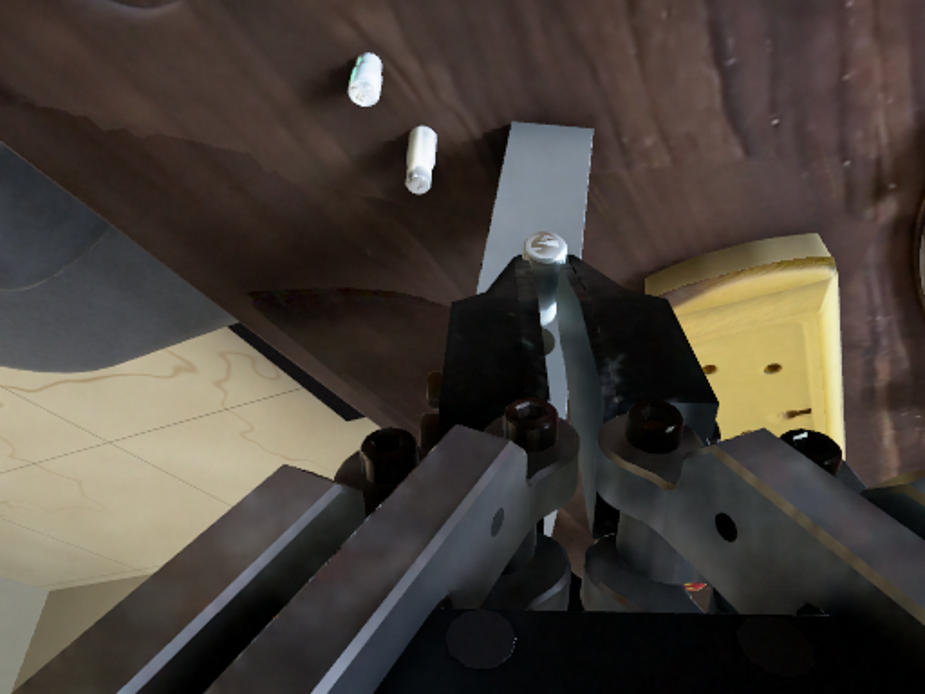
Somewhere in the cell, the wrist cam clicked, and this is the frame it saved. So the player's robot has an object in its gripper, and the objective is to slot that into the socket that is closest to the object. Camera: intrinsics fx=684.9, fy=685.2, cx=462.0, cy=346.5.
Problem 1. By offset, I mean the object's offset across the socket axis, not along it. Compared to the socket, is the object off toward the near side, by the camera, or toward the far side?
Toward the near side, 6.5 mm.
